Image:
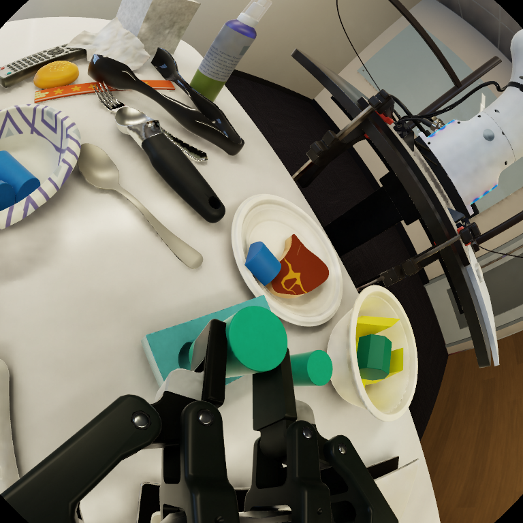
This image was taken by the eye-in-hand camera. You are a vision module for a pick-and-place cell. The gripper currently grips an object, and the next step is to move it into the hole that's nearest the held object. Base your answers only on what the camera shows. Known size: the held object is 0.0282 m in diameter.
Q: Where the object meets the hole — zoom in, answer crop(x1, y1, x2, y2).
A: crop(150, 270, 280, 400)
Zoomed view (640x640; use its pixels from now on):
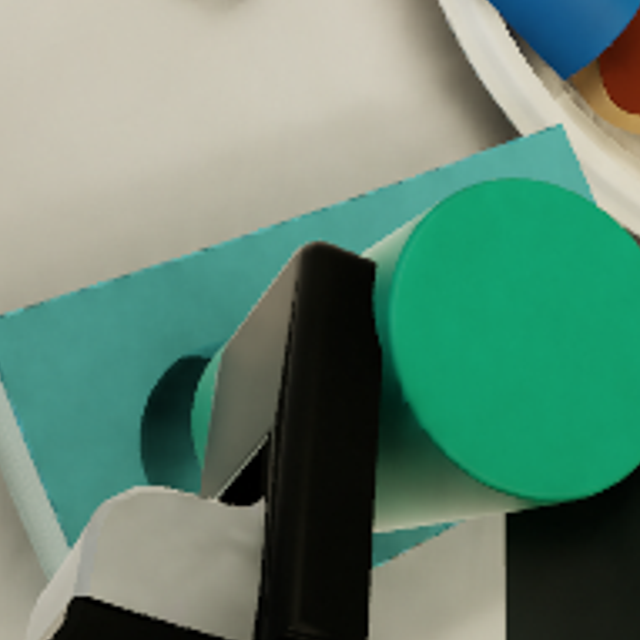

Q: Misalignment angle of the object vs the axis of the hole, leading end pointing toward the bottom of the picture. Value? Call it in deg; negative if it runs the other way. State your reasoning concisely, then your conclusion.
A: Leading end at (300,429)
50 mm back along its center line: (496,354)
If it were straight, that would be at (507,393)
The difference has a component of 40.0 px toward the top of the picture
At about 11.11 px/mm, that's 40.0 / 11.11 = 3.6 mm
Its rear end leans asin(3.6 / 50) = 4° that way, so its leading end points toward the bottom of the picture
Answer: 4

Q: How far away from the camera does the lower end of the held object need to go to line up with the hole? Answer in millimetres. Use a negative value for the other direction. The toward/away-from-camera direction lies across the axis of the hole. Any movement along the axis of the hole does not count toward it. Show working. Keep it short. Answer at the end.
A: Leading end at (300,429), hole at (245,445)
Gap along the axis ≈ 12.9 mm
Pushed straight in, it lands at (265,435)
Its miss has a component of 20.8 px further from the camera
Scale that way ≈ 7.0 px/mm
Offset = 20.8 / 7.0 = 3.0 mm
Answer: -3.0
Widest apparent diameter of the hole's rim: 217 px
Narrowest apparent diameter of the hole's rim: 202 px
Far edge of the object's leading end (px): (400,414)
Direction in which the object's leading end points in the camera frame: [-0.52, 0.46, 0.71]
